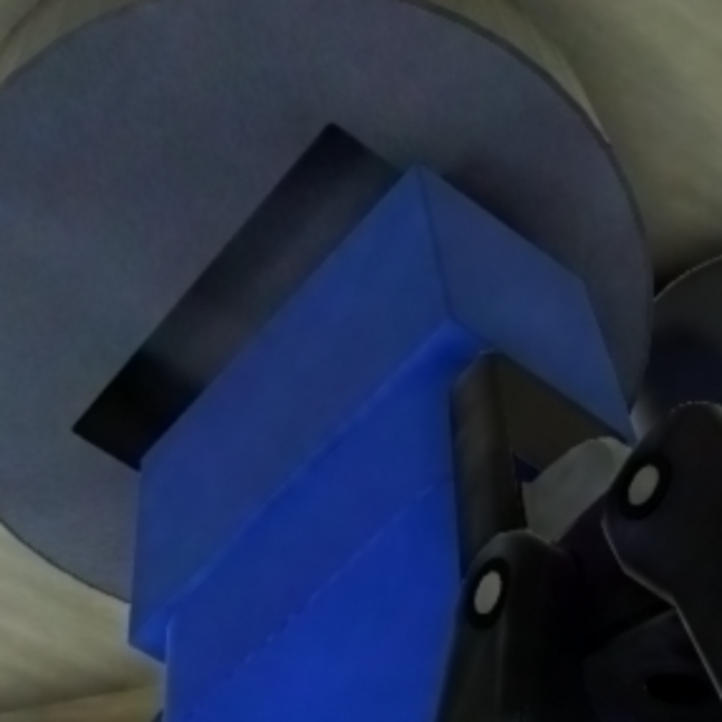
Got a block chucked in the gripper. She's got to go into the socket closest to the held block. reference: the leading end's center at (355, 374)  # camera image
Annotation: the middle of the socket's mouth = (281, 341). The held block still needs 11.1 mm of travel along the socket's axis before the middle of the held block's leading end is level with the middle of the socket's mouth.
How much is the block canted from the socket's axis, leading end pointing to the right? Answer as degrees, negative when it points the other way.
-1
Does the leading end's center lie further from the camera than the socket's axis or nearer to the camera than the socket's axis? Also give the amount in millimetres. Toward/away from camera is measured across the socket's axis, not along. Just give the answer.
0.3 mm nearer
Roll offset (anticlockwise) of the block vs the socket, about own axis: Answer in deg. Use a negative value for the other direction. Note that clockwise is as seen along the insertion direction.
-1
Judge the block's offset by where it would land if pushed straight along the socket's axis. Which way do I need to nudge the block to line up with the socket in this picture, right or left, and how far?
Left, 10.4 mm
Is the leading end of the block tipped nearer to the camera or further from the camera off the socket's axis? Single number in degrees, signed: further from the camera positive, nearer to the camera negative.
-4
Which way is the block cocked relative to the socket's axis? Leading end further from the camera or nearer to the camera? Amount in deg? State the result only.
4 degrees nearer
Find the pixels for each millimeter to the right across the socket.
6.7
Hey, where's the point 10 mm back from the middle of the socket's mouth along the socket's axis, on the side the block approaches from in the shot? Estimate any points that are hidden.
(282, 376)
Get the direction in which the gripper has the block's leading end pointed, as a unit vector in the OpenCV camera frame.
[-0.05, -0.54, 0.84]
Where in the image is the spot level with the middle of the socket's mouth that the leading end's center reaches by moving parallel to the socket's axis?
(351, 335)
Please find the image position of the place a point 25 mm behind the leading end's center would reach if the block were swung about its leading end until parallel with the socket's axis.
(365, 474)
